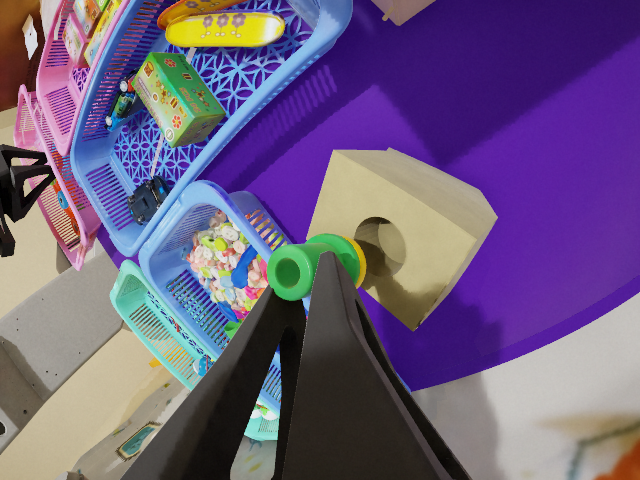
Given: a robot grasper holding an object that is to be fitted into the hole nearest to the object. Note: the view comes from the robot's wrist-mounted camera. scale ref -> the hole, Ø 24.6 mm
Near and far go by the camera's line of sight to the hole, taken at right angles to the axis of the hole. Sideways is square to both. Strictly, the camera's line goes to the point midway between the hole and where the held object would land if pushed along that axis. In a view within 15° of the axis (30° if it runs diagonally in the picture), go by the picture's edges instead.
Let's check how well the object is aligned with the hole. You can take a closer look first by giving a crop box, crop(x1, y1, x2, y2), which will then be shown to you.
crop(210, 130, 460, 380)
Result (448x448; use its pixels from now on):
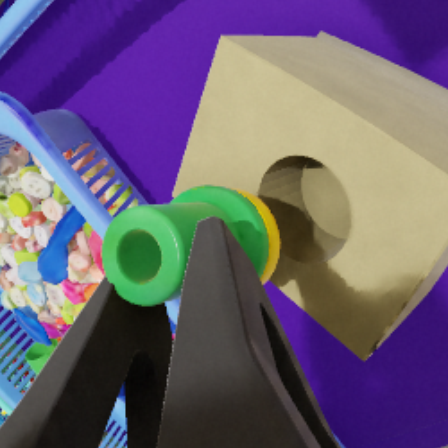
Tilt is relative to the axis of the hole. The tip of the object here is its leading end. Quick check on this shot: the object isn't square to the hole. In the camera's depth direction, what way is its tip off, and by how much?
Away from the camera, 21°
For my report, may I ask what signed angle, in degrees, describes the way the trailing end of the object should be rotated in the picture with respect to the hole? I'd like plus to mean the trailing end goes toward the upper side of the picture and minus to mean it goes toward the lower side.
-6°
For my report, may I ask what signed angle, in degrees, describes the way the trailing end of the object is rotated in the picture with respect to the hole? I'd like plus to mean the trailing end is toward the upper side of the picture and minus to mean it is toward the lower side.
+6°
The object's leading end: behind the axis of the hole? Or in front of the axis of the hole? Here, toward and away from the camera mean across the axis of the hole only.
Behind
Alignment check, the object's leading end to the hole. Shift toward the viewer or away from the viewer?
Toward
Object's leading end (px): [228, 242]
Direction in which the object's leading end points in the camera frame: [0.49, 0.01, 0.87]
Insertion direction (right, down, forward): [0.70, -0.23, 0.68]
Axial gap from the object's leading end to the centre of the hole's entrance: 1.8 cm
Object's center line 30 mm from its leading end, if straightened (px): [109, 294]
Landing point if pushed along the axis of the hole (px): [280, 219]
